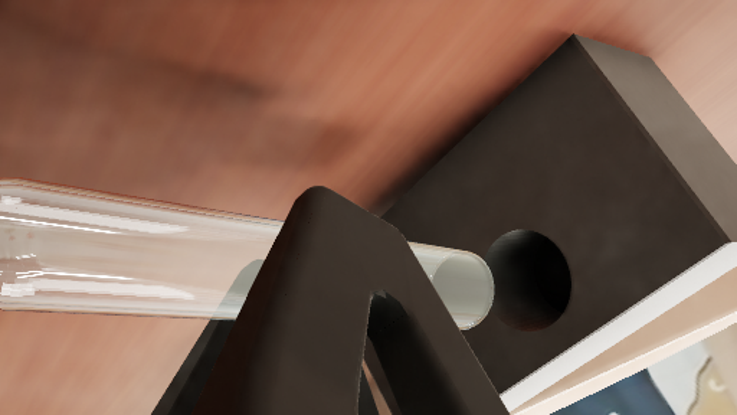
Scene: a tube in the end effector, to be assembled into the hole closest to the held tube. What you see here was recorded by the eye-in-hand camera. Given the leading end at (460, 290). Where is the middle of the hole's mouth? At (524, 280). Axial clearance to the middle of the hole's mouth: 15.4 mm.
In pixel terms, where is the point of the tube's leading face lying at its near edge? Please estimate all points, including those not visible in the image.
(494, 284)

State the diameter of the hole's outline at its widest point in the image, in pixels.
103

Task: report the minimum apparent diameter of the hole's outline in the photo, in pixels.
89

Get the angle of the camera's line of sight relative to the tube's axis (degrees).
34

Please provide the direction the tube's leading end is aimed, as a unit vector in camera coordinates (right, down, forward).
[0.64, 0.14, 0.75]

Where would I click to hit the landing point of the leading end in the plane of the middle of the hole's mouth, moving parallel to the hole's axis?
(513, 280)

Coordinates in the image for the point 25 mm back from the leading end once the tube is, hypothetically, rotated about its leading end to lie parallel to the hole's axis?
(347, 310)

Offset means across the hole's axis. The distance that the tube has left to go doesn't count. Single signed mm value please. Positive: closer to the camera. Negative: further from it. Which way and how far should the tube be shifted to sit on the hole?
1.9

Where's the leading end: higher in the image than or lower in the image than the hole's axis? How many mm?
0.3 mm higher

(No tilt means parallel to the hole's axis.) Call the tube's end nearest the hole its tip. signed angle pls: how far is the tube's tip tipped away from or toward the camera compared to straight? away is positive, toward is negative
+2°

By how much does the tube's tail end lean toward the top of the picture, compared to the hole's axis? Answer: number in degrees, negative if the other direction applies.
9
